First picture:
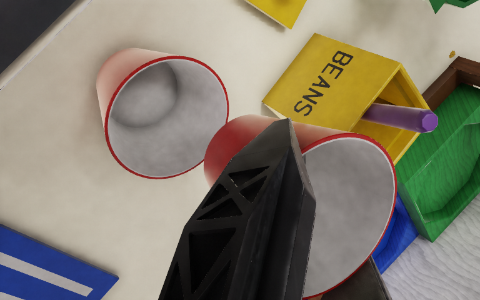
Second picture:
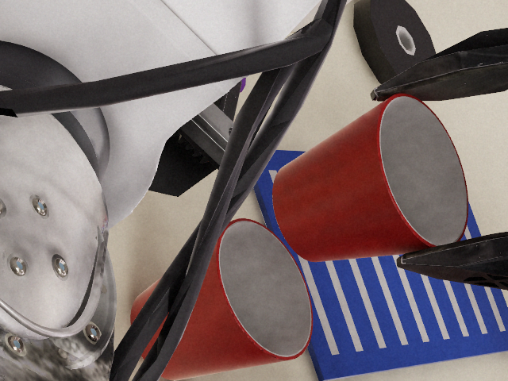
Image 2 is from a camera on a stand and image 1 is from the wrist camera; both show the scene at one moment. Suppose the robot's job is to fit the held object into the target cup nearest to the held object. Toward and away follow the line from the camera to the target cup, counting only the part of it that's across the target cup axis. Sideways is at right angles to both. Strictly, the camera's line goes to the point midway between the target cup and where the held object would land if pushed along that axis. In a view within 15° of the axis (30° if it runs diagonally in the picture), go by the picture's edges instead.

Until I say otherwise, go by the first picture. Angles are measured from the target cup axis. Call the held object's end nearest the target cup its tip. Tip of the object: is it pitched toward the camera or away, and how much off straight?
Away, 6°
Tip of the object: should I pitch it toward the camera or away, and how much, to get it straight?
Toward, 6°
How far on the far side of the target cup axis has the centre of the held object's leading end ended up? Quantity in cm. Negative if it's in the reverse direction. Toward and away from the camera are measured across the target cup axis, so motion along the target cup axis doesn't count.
1.68
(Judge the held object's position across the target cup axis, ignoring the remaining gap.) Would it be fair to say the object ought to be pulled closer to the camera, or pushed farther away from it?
pulled
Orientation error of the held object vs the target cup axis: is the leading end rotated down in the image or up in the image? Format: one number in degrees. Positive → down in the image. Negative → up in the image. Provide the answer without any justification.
1
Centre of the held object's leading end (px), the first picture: [245, 158]
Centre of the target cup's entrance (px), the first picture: [171, 121]
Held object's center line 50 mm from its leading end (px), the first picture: [327, 222]
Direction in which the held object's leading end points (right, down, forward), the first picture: [-0.46, -0.35, 0.81]
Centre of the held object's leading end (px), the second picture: [303, 213]
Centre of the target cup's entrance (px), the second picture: [266, 288]
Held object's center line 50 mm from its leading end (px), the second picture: [424, 171]
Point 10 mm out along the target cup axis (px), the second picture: [288, 278]
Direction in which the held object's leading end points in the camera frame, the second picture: [-0.78, 0.28, 0.56]
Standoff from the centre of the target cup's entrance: 2.96 cm
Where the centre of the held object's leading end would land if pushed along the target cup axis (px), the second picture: [237, 244]
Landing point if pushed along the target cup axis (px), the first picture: [210, 128]
